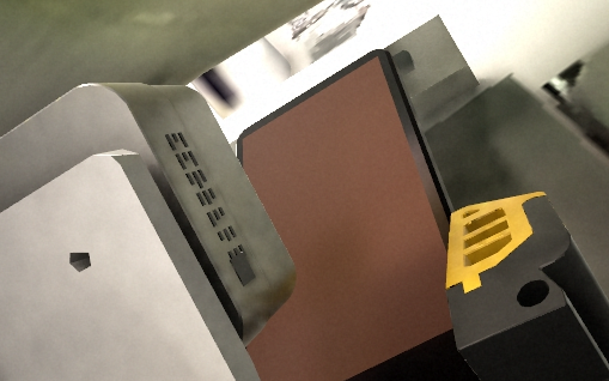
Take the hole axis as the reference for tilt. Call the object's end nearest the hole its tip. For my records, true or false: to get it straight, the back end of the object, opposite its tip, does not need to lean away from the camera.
True
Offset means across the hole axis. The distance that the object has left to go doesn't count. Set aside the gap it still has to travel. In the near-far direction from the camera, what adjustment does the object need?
Move it farther from the camera.
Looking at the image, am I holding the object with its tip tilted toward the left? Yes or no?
Yes
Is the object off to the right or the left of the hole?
It's off to the left.
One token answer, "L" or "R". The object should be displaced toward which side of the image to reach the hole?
R
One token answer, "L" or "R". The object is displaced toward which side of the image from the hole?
L
